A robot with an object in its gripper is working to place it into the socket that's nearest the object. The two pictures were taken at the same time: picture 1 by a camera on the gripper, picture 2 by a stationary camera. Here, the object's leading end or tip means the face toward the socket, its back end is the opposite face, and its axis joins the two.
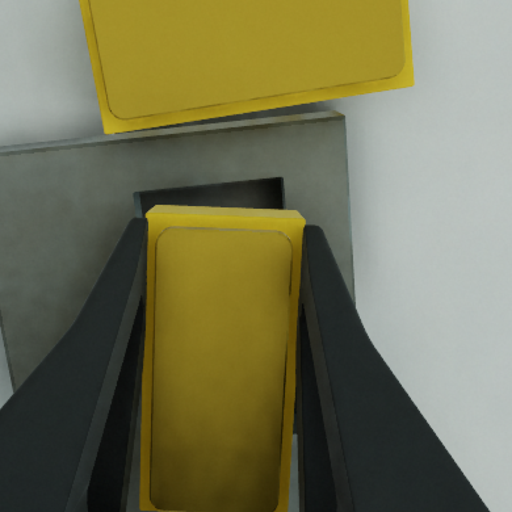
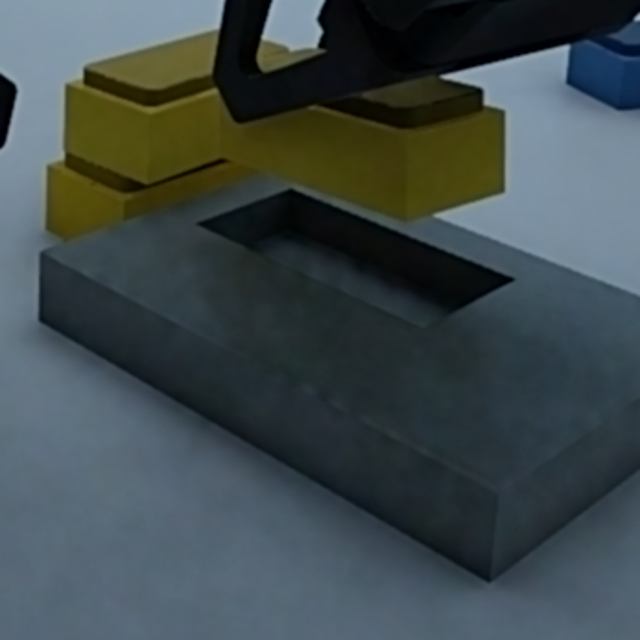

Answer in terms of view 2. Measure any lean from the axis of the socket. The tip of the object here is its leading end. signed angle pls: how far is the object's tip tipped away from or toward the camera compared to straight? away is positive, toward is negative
-3.9°

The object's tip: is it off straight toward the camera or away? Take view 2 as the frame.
Toward, by 3.9°.

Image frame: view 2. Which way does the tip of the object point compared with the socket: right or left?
Right

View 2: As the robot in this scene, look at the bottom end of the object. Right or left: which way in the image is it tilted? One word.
right

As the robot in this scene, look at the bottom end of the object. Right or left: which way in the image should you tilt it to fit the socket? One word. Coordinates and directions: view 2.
left
